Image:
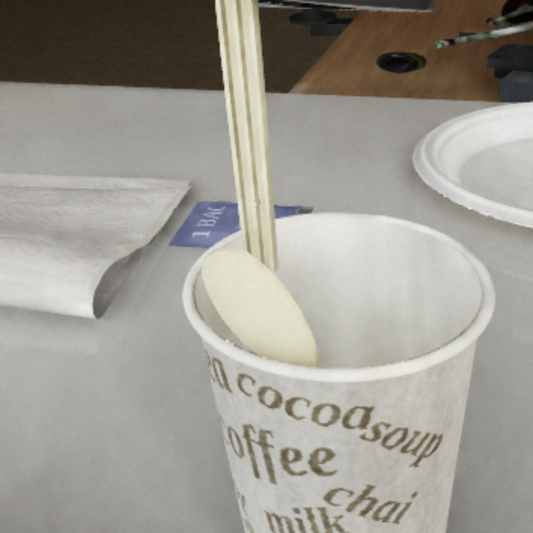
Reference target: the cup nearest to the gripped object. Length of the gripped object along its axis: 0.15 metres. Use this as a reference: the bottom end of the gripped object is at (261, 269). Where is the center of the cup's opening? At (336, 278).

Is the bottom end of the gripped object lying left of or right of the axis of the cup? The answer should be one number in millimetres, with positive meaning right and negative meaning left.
-21.3
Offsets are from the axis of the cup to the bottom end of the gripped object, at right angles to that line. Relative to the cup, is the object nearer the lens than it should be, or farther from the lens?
Nearer
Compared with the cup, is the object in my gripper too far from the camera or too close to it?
It's too close to the camera.
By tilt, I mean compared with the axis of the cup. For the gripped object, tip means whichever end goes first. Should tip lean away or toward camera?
toward
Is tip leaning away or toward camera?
away
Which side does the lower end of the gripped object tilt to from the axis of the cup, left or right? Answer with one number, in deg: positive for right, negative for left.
1
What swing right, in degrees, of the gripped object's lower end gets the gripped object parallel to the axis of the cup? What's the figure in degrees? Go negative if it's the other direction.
-1
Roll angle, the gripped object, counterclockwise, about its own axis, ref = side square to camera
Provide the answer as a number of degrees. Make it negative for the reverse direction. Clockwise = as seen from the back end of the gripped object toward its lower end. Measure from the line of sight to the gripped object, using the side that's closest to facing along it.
-27
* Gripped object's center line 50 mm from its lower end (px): (246, 109)
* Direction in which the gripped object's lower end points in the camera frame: [0.11, 0.90, 0.41]
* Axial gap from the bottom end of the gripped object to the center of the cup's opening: 5.5 mm
